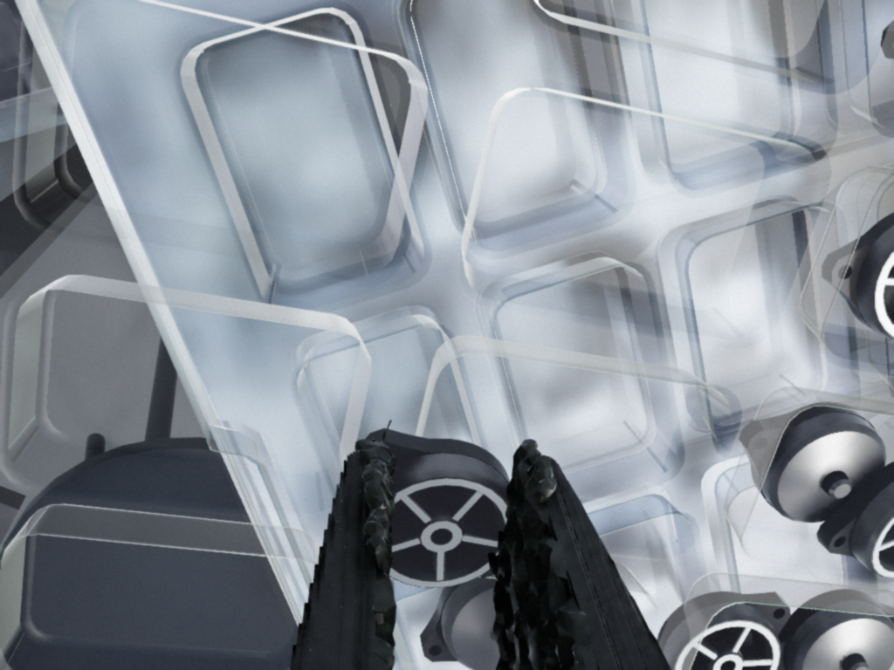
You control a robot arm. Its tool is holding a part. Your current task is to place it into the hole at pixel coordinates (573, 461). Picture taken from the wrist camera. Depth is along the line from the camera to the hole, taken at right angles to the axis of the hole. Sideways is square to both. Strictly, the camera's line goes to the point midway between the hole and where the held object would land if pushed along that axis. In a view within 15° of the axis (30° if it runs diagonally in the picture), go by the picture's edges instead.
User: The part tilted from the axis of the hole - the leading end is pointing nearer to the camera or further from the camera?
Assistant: nearer
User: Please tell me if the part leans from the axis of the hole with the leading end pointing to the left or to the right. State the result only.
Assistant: right
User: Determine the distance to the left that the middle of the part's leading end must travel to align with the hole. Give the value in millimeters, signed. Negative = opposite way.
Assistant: -18.3
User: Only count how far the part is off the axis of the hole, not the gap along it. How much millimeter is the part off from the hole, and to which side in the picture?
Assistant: 18.3 mm to the left
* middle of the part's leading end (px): (435, 499)
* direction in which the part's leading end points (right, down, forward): [-0.11, -0.51, 0.85]
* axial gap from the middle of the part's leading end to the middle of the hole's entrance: 5.9 mm
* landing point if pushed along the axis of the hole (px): (429, 475)
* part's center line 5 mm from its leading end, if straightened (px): (441, 521)
